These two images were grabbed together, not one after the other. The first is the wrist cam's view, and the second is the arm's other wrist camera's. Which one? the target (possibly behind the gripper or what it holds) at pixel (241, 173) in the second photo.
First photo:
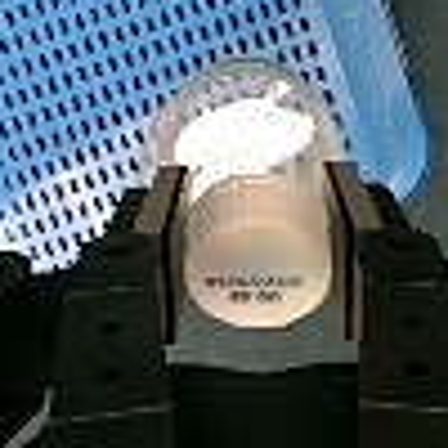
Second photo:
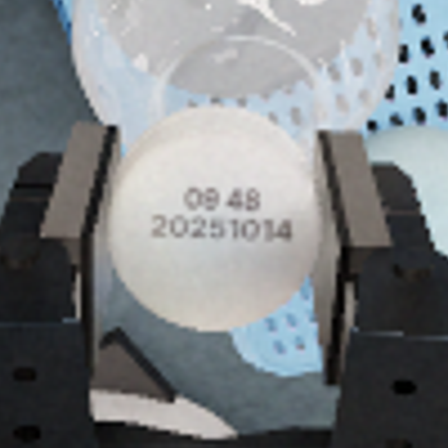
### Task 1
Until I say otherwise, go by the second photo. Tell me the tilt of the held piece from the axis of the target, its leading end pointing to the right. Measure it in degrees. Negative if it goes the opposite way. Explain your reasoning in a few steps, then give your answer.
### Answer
Leading end at [214, 207]
10 mm back along its center line: [214, 223]
If it were straight, that would be at [214, 250]
The difference has a component of 1.1 px to the right
At about 7.24 px/mm, that's 1.1 / 7.24 = 0.2 mm
Its tail end leans asin(0.2 / 10) = 1° that way, so its leading end points to the left
So: -1
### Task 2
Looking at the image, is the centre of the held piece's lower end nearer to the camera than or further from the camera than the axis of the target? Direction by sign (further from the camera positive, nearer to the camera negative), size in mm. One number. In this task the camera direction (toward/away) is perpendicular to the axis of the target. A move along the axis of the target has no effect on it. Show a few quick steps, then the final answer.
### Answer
The second photo: leading end at [214, 207], target at [241, 173]
The first photo: leading end at [257, 227], target at [239, 215]
Let g be the gap along the axis, d the offset away from the second photo's camera, and s the offset to the right in the second photo
s ≈ -4.2 mm
In the second photo it looks 4.7 mm out along the axis: 0.59 g + 0.81 d + 0.02 s = 4.7
In the first photo it looks 2.1 mm out along the axis: 0.28 g - 0.94 d + 0.18 s = 2.1
Solving: g = 8.7 mm, d = -0.4 mm
So: -0.4
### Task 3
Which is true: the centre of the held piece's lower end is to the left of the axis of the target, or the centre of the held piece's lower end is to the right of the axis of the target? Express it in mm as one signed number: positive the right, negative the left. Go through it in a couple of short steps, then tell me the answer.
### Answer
Leading end at [214, 207], target at [241, 173]
Gap along the axis ≈ 8.7 mm
Pushed straight on, it lands at [213, 172]
Its miss has a component of 27.9 px to the left
Scale that way ≈ 6.6 px/mm
Offset = 27.9 / 6.6 = 4.2 mm
So: -4.2
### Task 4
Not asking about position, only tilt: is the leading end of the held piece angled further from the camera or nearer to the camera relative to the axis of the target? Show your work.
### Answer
If it were straight, the held piece would be seen about 38° from end-on
It's seen about 13° from end-on
Its tail end leans 38 - 13 = 25° nearer to the camera, so its leading end points further from the camera
So: further
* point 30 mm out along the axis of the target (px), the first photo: [234, 261]
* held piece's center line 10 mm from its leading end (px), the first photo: [258, 261]
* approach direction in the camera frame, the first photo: [0.02, -0.10, 0.99]
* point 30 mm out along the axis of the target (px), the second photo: [246, 306]
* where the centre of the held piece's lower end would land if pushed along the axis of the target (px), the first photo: [258, 216]
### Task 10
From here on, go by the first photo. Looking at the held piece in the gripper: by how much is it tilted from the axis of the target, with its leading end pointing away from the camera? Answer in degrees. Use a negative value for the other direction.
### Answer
-24
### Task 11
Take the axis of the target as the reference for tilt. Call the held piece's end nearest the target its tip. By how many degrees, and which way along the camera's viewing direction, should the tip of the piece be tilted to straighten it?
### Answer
24° away from the camera
